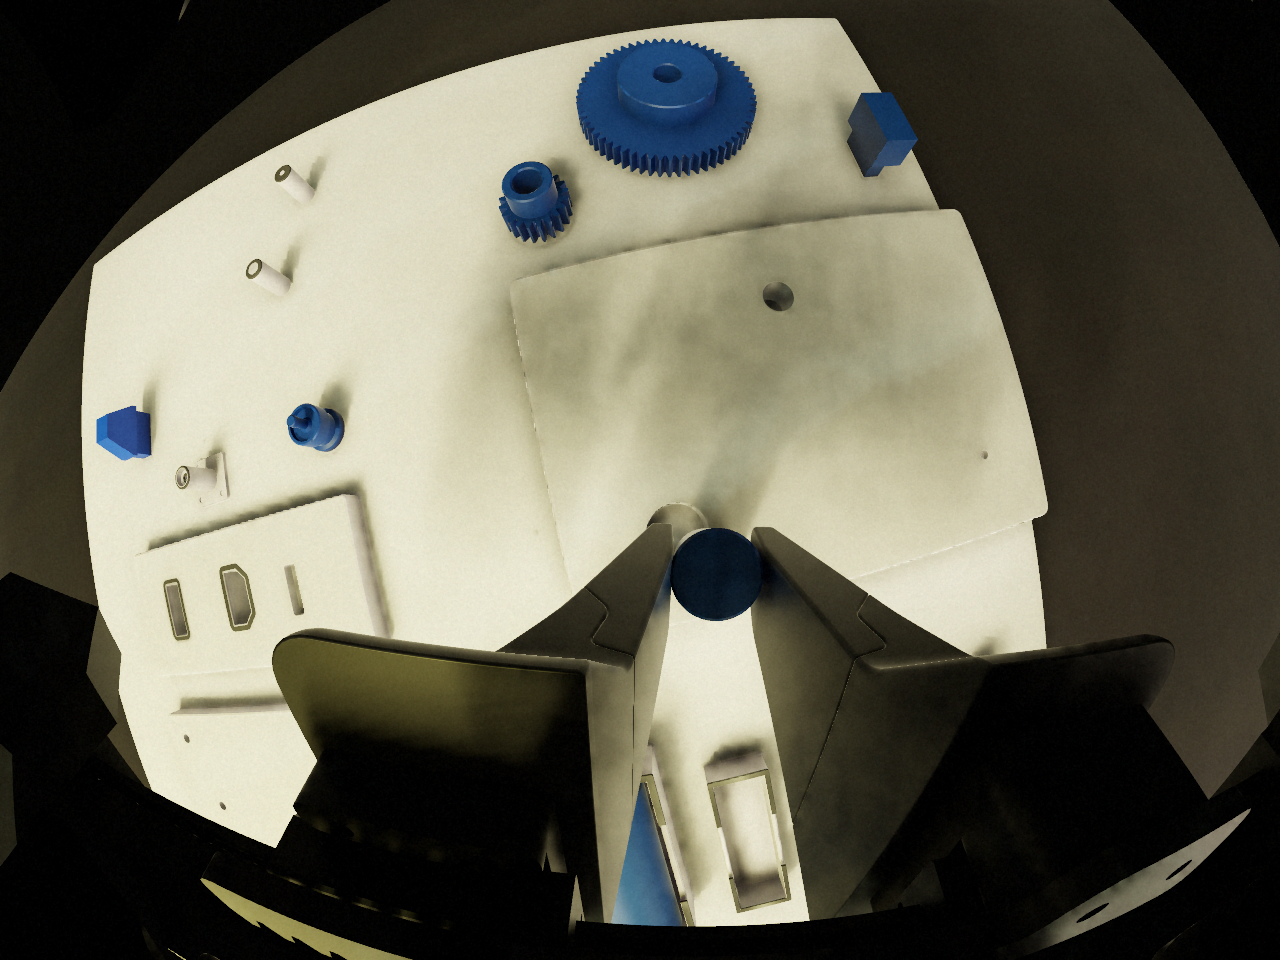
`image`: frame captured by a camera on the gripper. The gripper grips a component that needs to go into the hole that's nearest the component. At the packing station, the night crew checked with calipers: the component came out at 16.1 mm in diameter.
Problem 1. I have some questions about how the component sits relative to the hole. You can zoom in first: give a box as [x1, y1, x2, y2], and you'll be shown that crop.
[640, 460, 830, 650]
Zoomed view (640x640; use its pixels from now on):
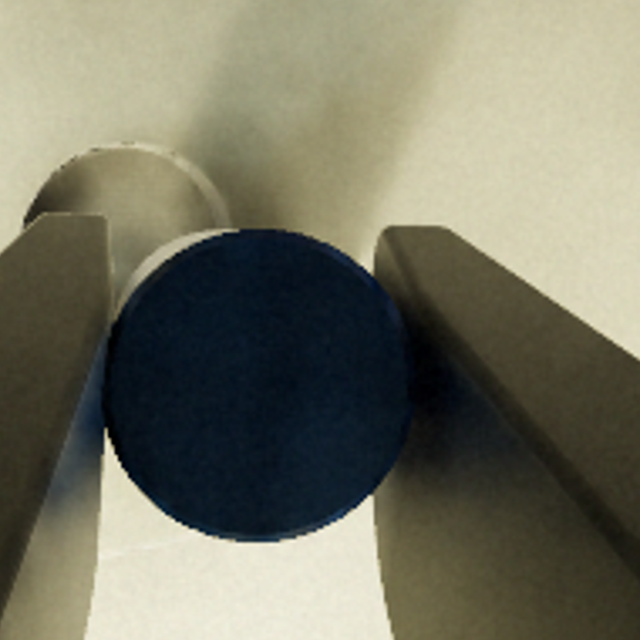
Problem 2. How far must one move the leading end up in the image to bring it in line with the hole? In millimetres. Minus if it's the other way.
6.3
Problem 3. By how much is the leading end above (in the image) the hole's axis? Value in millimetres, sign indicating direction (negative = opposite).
-6.3
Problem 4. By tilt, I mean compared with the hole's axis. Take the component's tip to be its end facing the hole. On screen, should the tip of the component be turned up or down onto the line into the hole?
up
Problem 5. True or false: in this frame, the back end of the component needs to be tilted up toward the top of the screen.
False
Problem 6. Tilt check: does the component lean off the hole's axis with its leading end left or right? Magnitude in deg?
Right, 3°
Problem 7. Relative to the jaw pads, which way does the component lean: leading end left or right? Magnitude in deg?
Right, 2°
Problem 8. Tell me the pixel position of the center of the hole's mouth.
[127, 251]
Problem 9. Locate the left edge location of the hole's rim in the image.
[19, 251]
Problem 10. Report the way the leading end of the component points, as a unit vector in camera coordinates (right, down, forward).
[0.07, 0.09, 0.99]
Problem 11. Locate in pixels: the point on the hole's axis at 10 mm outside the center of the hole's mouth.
[134, 257]
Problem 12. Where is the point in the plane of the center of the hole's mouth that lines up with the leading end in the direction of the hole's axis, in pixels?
[214, 331]
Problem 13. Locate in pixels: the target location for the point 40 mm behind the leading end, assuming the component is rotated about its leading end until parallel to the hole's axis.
[286, 397]
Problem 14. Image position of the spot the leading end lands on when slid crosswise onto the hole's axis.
[129, 253]
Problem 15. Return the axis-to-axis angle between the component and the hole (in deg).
4°
